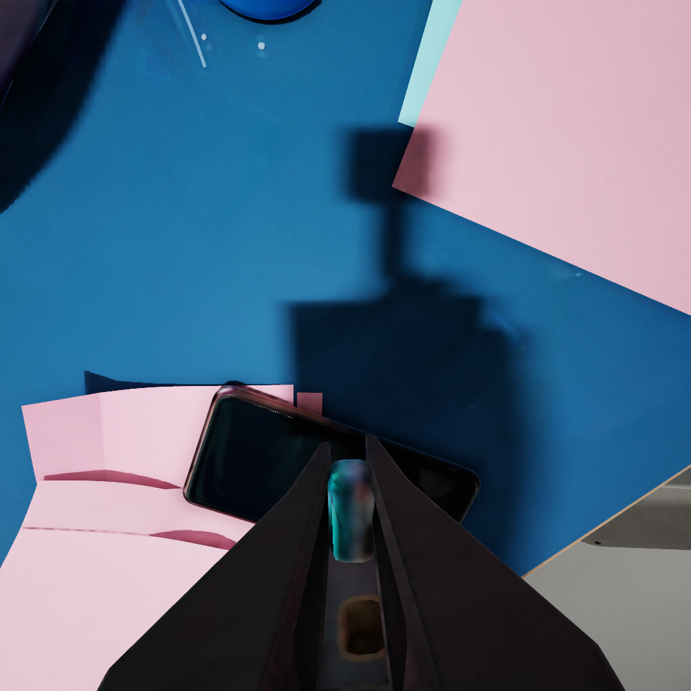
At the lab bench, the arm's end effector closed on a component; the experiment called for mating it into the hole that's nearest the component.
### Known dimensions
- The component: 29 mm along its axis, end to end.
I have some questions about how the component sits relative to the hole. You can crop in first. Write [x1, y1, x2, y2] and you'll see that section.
[240, 350, 580, 690]
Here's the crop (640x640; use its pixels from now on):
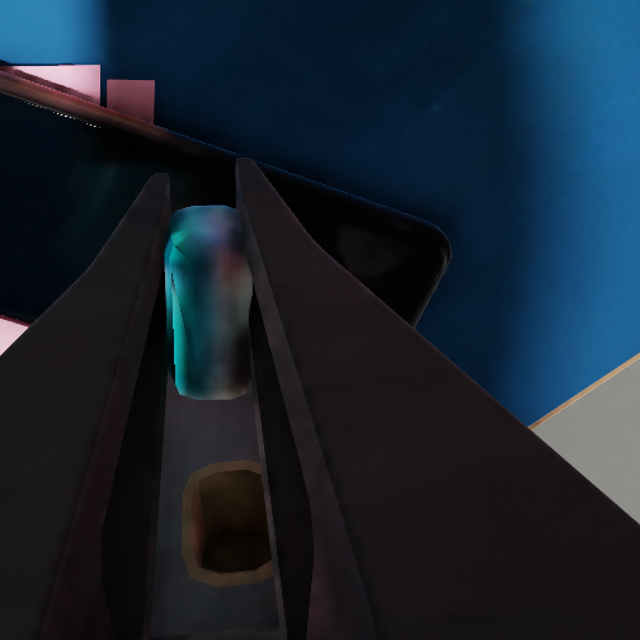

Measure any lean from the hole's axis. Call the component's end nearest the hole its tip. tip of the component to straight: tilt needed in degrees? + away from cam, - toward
+7°

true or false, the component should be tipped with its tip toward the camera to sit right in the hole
false

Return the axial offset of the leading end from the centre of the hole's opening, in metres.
0.0320 m

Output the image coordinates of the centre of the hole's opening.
[232, 517]

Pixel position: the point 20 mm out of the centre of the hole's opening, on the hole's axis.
[219, 430]

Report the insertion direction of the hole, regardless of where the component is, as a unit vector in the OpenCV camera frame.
[0.13, 0.97, 0.21]

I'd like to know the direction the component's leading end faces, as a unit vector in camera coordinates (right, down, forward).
[0.03, 1.00, 0.08]

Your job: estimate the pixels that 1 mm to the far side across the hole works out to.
6.1

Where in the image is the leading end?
[211, 375]

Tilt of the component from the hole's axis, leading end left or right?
left

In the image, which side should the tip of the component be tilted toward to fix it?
Right

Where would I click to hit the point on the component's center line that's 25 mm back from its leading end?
[208, 236]

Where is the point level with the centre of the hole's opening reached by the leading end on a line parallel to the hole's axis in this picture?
[232, 518]

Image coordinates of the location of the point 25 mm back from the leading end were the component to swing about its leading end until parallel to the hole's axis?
[193, 249]

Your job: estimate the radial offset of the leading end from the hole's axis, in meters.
0.0002 m

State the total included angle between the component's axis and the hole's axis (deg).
9°
